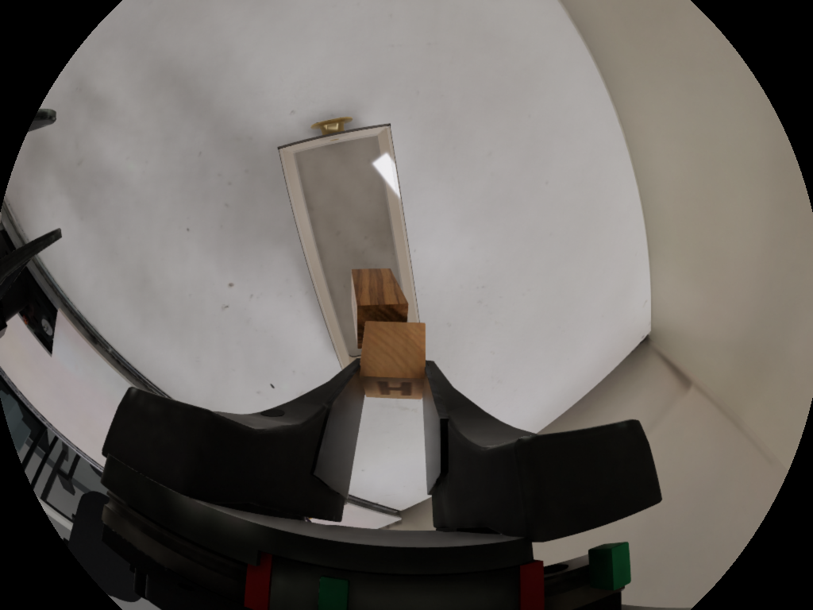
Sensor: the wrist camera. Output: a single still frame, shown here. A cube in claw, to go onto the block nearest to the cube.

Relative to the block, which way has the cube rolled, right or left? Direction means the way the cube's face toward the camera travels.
Left

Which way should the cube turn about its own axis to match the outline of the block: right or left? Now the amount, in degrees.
Right, 7 degrees

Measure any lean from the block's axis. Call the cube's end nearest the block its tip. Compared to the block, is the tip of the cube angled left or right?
Right.

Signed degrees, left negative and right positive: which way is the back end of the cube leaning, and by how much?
-19°

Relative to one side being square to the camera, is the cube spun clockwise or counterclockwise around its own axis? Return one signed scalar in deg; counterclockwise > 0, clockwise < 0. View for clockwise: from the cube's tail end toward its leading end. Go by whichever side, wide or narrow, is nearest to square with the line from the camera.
+3

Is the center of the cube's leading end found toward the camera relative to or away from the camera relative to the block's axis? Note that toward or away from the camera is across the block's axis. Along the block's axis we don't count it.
Toward

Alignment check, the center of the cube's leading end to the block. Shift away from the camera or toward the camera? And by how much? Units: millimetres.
Away, 1.2 mm

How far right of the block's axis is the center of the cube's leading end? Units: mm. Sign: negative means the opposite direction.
+5.5

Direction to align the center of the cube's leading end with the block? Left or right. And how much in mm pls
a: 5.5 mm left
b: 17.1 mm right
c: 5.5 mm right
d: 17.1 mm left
a

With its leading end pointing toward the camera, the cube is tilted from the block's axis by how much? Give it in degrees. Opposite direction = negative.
+23

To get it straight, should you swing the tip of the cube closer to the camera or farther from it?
farther

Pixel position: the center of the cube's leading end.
(396, 336)

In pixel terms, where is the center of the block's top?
(382, 327)

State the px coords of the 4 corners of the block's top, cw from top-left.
(356, 305), (409, 303), (405, 346), (357, 349)

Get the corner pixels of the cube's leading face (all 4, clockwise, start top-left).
(365, 320), (425, 322), (422, 350), (371, 348)

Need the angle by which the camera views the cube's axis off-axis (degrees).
59 degrees

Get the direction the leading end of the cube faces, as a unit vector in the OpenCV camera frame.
[0.03, -0.80, 0.60]

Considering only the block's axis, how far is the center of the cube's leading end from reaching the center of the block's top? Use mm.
15.0 mm

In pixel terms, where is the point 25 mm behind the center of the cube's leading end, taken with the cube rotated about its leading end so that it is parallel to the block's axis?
(406, 366)

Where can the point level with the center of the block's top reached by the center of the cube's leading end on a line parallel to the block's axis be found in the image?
(391, 322)

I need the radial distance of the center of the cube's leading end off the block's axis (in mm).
5.6 mm
